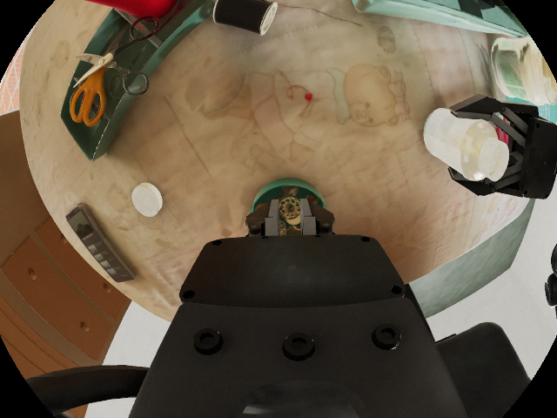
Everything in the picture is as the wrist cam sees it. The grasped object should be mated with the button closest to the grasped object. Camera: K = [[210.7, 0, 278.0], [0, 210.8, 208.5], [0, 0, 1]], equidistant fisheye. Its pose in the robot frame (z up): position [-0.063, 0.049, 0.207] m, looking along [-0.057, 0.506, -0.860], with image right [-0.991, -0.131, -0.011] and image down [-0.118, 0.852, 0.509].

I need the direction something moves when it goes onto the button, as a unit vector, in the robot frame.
[0.00, 0.00, -1.00]
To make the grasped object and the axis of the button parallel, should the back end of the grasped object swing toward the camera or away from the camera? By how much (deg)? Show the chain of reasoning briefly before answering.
Leading end at (289, 205)
10 mm back along its center line: (289, 208)
If it were straight, that would be at (289, 211)
The difference has a component of 2.6 px toward the camera
At about 0.99 px/mm, that's 2.6 / 0.99 = 2.6 mm
Its back end leans asin(2.6 / 10) = 15° that way, so its leading end points away from the camera
Answer: 15° away
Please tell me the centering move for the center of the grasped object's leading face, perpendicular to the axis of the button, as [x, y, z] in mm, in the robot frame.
[-2.1, 0.3, 0.0]
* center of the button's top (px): (290, 190)
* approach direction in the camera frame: [0.01, -0.51, 0.86]
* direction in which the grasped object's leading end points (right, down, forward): [0.04, -0.26, 0.96]
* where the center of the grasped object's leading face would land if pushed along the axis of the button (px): (288, 189)
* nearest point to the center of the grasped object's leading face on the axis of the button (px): (291, 206)
